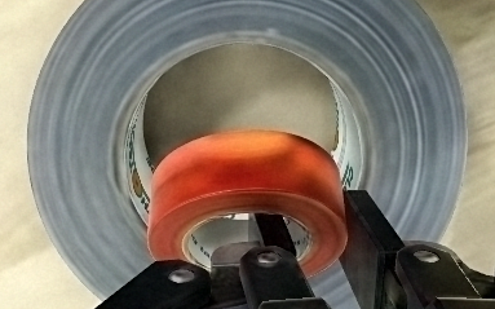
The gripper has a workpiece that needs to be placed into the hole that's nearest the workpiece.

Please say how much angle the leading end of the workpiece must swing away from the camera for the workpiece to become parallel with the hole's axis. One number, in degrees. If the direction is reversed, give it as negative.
33
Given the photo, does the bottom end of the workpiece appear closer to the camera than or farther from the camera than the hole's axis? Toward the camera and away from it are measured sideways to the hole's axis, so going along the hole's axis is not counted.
farther
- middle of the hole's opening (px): x=242, y=164
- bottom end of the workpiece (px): x=245, y=188
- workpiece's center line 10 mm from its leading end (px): x=247, y=218
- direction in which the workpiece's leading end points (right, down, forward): [-0.01, -0.78, 0.62]
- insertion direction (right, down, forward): [0.03, -0.32, 0.95]
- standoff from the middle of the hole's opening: 18 mm
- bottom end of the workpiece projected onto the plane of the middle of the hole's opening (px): x=243, y=166
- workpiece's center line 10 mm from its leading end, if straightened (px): x=246, y=202
